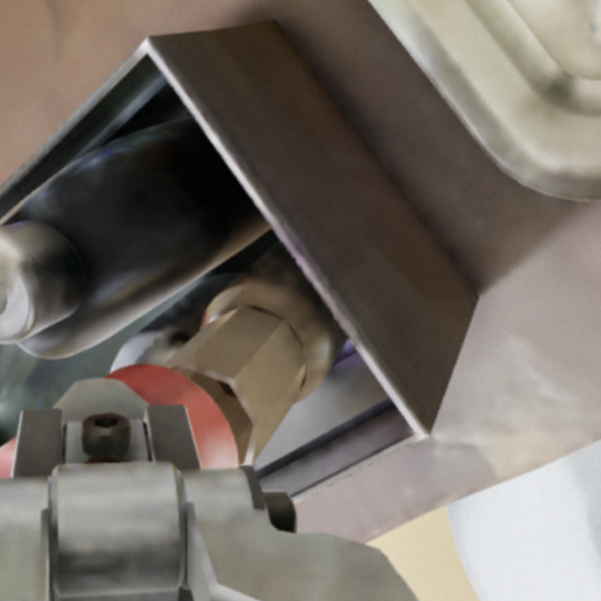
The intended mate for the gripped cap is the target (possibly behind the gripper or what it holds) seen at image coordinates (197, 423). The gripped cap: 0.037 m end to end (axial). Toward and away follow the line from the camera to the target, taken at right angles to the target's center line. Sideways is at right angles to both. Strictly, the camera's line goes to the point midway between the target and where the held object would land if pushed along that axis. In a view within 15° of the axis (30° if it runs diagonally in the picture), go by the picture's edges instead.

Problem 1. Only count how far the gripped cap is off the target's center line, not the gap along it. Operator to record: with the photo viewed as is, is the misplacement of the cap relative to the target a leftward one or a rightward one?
Leftward

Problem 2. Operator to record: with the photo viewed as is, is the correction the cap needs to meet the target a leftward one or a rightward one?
Rightward

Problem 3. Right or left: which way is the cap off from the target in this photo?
It's off to the left.

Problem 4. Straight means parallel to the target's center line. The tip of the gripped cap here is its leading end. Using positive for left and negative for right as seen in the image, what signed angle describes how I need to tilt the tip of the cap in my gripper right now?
5.4°

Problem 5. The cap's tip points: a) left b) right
b

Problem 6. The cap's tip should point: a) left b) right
a

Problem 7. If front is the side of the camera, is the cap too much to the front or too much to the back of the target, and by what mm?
Too much to the front, 3.0 mm.

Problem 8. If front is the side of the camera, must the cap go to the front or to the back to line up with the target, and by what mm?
To the back, 3.0 mm.

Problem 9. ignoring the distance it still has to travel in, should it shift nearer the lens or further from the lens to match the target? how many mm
further from the lens, 3.0 mm
